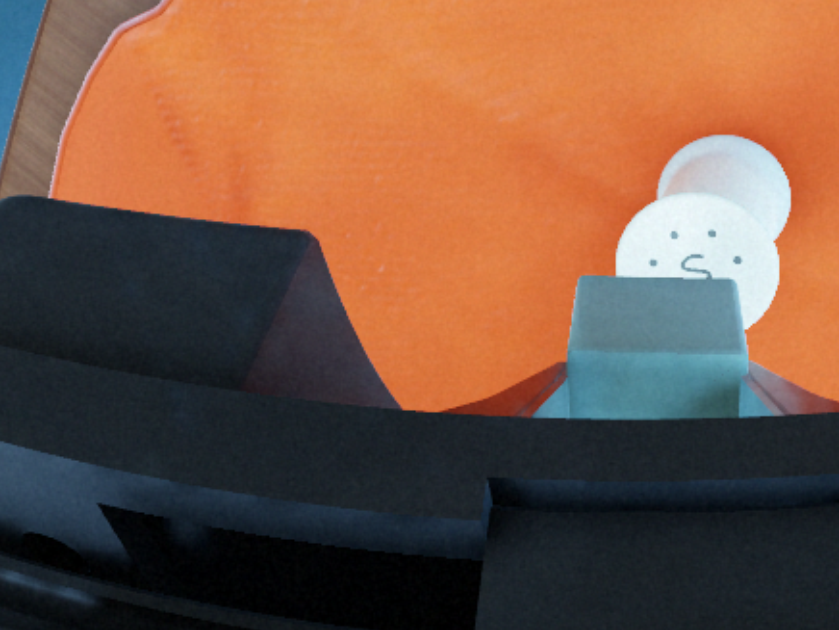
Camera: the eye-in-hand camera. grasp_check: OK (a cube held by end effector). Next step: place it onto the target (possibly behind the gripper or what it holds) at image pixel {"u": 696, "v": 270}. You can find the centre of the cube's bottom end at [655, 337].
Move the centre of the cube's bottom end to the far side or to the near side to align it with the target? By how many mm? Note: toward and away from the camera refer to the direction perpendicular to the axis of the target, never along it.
near side, 3 mm

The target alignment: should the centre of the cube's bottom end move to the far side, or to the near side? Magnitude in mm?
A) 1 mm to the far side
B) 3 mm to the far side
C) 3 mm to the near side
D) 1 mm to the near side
C

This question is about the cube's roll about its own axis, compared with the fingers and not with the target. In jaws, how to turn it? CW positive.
-2°

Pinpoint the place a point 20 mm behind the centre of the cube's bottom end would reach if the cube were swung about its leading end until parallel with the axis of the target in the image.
[632, 392]

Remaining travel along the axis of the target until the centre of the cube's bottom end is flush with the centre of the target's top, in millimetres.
28 mm

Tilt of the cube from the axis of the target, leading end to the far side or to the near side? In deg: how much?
near side, 5°

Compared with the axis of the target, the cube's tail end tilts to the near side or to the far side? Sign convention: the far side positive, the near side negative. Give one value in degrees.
5

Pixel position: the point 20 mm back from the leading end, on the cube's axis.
[655, 410]

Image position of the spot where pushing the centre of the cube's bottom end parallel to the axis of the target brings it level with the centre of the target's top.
[680, 278]

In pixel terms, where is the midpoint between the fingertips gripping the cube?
[646, 384]

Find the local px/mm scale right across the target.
5.6

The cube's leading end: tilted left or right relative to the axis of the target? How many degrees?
left, 11°

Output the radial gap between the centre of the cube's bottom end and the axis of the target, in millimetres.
3 mm
